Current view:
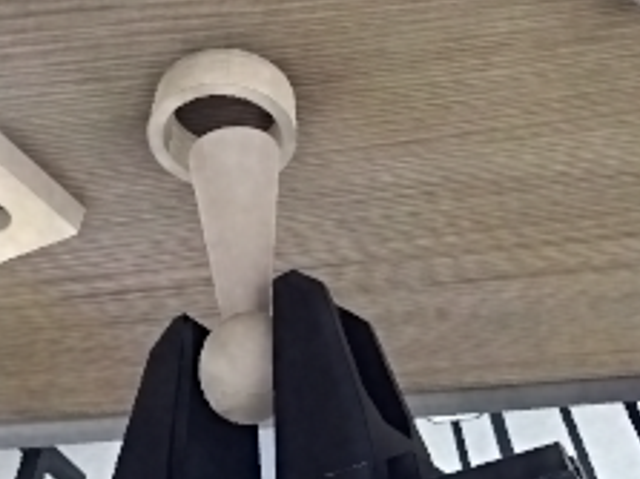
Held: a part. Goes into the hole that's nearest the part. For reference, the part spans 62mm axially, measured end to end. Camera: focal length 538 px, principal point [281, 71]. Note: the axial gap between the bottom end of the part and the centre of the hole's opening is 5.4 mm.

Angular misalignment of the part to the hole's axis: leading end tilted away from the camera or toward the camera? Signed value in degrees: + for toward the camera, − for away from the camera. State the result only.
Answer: 6
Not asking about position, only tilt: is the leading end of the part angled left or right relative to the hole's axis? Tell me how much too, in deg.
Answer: 7° left
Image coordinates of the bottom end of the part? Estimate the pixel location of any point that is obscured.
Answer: [234, 155]
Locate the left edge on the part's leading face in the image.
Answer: [188, 156]
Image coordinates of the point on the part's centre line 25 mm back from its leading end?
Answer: [240, 240]
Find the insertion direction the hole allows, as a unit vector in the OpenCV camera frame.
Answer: [-0.02, -0.61, 0.79]
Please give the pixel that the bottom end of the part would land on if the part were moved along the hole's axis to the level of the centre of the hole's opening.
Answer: [235, 140]
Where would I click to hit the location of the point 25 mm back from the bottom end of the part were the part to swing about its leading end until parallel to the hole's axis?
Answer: [228, 234]
